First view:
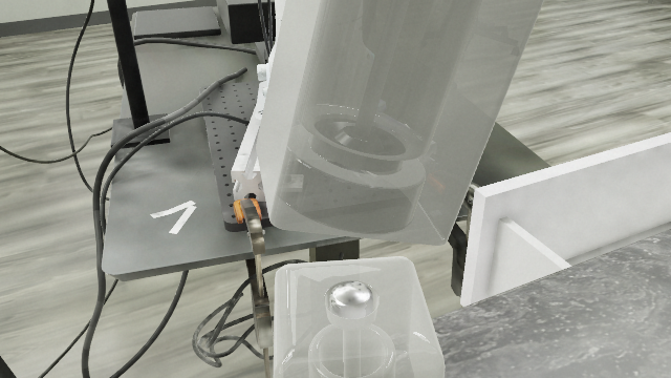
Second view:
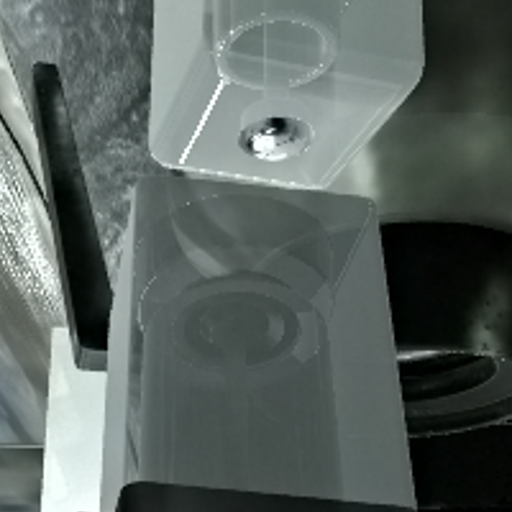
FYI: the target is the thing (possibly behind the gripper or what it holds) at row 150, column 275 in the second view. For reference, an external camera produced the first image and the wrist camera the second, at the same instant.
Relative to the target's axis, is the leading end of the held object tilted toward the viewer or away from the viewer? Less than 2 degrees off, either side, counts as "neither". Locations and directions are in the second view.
away
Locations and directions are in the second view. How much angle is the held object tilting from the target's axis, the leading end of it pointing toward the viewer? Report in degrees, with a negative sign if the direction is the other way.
-16
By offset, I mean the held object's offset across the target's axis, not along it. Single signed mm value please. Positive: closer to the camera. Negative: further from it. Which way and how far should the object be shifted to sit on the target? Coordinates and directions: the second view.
-2.3
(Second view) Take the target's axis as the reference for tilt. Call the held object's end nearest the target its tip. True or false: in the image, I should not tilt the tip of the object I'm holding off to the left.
True
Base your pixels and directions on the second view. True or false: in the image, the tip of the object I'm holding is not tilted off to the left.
False
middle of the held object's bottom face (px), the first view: (343, 193)
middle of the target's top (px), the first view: (351, 291)
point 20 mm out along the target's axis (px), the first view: (351, 236)
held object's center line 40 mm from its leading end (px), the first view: (384, 54)
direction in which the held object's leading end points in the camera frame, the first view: [-0.25, 0.87, 0.43]
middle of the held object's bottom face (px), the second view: (232, 265)
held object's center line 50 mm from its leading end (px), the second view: (237, 470)
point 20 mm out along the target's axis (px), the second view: (275, 234)
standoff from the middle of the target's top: 28.2 mm
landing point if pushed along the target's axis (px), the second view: (233, 147)
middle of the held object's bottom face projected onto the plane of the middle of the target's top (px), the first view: (344, 271)
